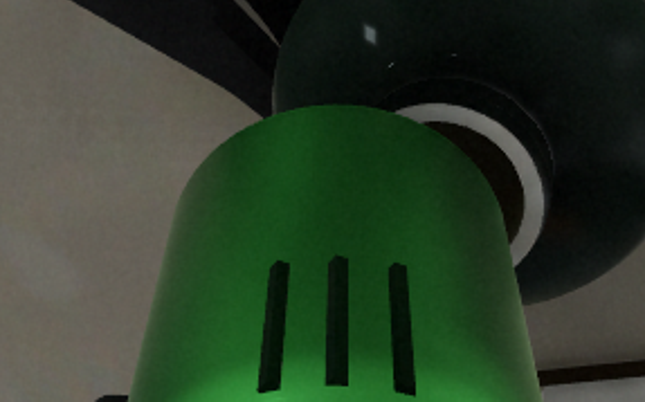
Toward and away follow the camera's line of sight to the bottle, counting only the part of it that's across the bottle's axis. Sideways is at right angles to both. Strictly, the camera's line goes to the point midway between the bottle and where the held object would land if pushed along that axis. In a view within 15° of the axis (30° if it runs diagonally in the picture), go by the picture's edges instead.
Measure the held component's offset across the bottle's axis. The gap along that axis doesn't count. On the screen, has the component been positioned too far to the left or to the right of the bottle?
It has been positioned too far to the left.
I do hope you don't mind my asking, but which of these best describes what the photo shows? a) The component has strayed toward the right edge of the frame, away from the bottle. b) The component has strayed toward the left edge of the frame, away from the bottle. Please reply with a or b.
b
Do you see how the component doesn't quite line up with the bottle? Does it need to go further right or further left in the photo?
It needs to go further right.
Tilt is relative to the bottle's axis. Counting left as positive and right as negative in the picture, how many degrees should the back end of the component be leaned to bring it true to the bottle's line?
15°
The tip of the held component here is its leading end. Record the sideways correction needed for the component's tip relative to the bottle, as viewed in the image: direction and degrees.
Right, 15°
